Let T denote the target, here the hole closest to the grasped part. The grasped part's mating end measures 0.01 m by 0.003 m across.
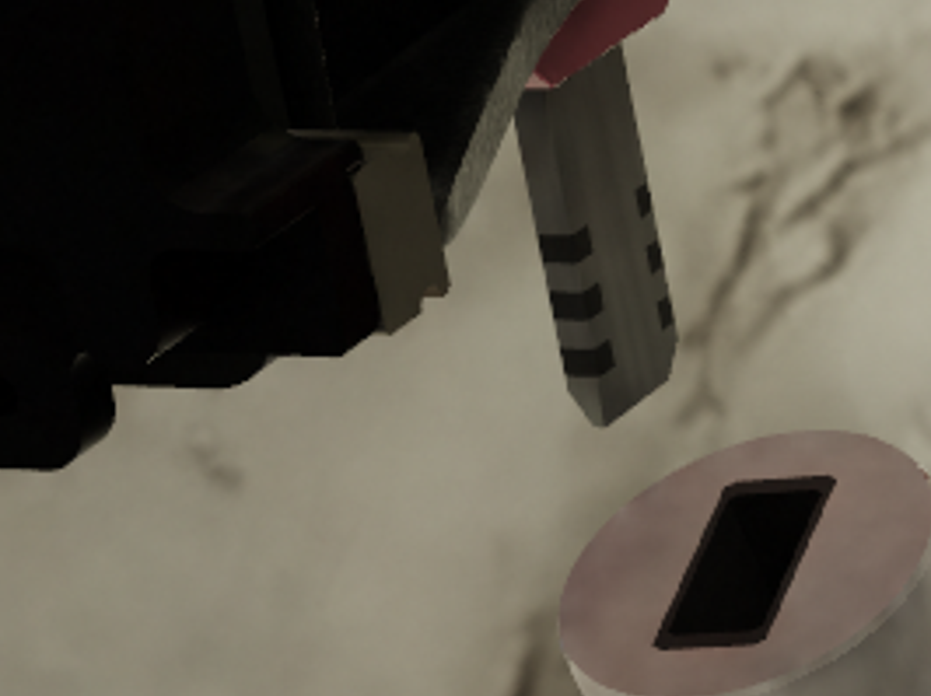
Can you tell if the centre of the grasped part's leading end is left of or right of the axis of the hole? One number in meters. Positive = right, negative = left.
-0.0025

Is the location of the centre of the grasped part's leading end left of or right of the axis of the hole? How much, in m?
left, 0.0025 m

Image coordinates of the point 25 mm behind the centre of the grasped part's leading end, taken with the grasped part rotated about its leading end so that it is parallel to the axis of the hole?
(494, 113)

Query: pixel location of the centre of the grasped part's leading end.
(631, 405)

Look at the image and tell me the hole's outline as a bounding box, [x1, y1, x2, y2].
[665, 488, 823, 636]

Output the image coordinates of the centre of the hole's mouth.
(745, 561)

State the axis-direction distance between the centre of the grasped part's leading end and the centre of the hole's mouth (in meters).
0.0142 m

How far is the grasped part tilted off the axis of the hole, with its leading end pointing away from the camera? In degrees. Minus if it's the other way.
-13

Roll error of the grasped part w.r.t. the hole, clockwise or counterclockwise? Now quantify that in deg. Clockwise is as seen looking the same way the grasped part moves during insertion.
clockwise, 8°

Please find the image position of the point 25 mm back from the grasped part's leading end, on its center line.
(561, 52)

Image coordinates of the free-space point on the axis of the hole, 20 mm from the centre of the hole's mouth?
(640, 337)

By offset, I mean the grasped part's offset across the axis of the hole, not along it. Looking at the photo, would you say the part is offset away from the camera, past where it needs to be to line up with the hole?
Yes

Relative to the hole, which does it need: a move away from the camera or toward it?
toward

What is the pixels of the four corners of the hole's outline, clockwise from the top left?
(729, 495), (823, 488), (760, 630), (665, 636)

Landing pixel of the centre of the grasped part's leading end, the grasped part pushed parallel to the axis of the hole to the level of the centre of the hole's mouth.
(705, 563)

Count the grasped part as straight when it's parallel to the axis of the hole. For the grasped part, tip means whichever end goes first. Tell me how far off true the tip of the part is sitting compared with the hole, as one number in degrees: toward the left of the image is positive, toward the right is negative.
13°

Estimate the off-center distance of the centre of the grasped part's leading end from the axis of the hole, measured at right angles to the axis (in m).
0.0030 m
